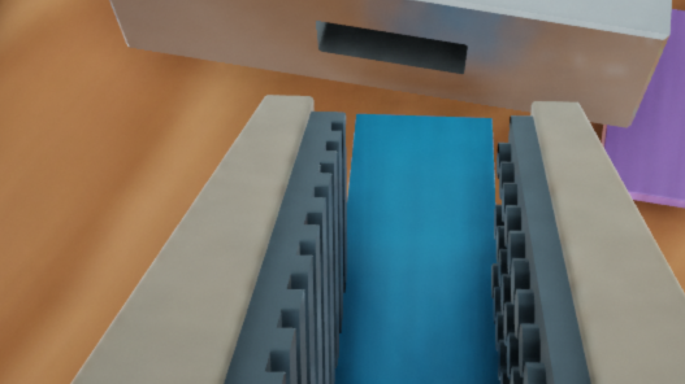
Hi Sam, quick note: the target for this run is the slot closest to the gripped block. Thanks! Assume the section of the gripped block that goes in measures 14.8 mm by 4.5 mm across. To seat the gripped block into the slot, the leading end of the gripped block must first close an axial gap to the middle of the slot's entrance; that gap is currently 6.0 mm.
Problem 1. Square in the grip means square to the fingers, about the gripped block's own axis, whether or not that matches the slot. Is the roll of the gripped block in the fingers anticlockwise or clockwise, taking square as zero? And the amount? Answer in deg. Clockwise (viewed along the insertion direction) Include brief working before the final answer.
Across its leading end, its midline runs from x=356, y=127 to x=491, y=132
Square in the fingers, that would run from x=356, y=128 to x=491, y=131
So it's rolled about 1° clockwise
So: clockwise, 1°
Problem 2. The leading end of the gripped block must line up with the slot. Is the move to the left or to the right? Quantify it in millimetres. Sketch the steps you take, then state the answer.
Leading end at x=423, y=129, slot at x=391, y=48
Gap along the axis ≈ 6.0 mm
Pushed straight in, it lands at x=432, y=83
Its miss has a component of 47.6 px to the right
Scale that way ≈ 9.09 px/mm
Offset = 47.6 / 9.09 = 5.2 mm
So: left, 5.2 mm
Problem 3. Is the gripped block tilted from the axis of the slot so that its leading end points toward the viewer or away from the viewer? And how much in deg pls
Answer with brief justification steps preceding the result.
If it were straight, the gripped block would be seen about 62° from end-on
It's seen about 43° from end-on
Its back end leans 62 - 43 = 19° toward the viewer, so its leading end points away from the viewer
So: away, 19°
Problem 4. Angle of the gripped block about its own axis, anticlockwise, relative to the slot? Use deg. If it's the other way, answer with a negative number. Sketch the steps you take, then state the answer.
Across its leading end, its midline runs from x=356, y=127 to x=491, y=132
Matched to the slot, that would run from x=356, y=125 to x=490, y=133
So it's rolled about 2° anticlockwise
So: 2
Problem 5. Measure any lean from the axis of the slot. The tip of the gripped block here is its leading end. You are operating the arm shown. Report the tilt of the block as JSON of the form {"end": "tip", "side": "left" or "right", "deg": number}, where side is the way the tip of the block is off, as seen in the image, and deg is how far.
{"end": "tip", "side": "left", "deg": 6}
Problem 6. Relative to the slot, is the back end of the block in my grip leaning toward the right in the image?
Yes
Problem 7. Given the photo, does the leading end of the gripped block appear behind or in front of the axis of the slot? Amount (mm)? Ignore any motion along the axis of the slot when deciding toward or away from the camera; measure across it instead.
behind, 5.6 mm
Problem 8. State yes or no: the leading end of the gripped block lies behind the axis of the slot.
yes
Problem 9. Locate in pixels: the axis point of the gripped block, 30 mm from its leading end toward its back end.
x=416, y=360
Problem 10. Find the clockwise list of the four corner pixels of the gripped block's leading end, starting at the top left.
x=356, y=112, x=492, y=116, x=489, y=146, x=356, y=142
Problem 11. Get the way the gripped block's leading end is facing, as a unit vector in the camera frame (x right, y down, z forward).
[-0.01, -0.66, 0.75]
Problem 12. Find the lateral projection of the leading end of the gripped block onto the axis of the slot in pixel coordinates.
x=381, y=95
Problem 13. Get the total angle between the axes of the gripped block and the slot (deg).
20°
